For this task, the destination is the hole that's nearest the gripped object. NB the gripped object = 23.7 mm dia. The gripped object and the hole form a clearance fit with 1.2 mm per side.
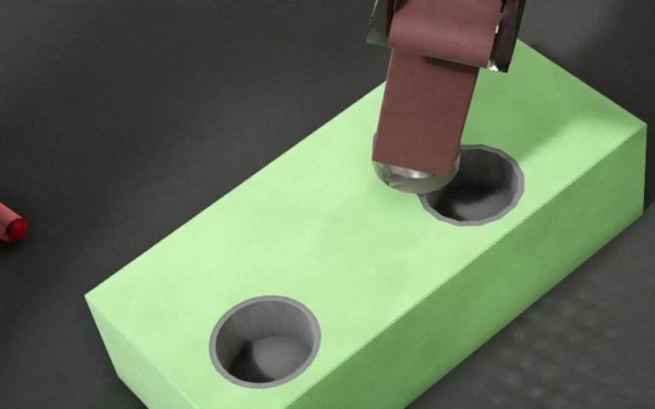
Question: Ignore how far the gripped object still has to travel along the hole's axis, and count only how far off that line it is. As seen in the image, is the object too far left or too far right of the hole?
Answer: Too far left
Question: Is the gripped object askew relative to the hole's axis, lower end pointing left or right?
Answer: left
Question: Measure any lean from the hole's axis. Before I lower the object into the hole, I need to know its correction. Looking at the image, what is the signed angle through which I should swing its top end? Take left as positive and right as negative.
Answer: 7°
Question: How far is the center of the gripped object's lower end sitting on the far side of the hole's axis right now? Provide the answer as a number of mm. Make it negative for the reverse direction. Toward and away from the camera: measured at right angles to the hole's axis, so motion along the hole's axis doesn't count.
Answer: 1.4
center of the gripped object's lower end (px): (415, 160)
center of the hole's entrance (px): (470, 184)
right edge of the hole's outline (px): (518, 179)
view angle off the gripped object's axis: 42°
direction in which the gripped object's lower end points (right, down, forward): [0.00, 0.65, 0.76]
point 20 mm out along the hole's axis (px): (465, 135)
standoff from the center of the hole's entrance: 10.8 mm
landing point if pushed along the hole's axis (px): (418, 186)
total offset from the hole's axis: 14.3 mm
